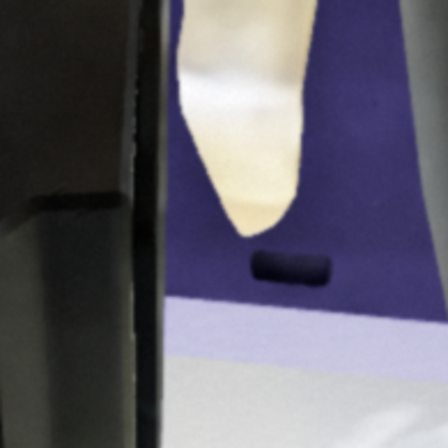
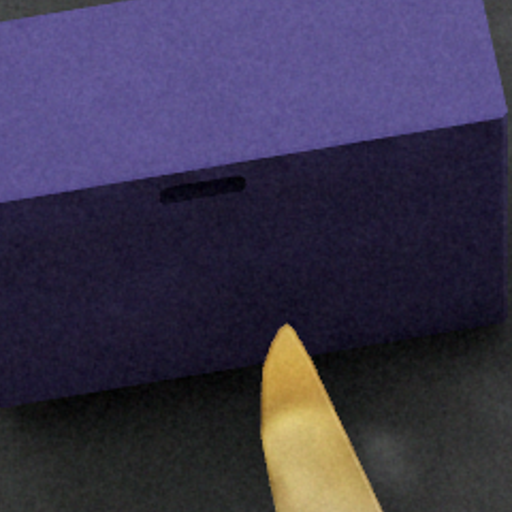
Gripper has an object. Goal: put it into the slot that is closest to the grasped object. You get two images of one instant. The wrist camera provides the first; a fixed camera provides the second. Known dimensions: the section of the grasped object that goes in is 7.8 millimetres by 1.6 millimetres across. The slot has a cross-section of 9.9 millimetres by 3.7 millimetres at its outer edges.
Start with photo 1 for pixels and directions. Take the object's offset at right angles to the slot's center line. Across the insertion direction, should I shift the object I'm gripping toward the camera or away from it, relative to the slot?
I should shift it away from the camera.

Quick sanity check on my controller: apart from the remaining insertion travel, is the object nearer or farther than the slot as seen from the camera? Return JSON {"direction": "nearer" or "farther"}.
{"direction": "nearer"}

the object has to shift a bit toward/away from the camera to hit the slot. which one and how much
away, 4.3 mm

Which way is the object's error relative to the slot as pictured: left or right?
Left

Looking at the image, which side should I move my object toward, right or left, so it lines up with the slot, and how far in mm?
Right, 5.5 mm

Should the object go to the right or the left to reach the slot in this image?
The right
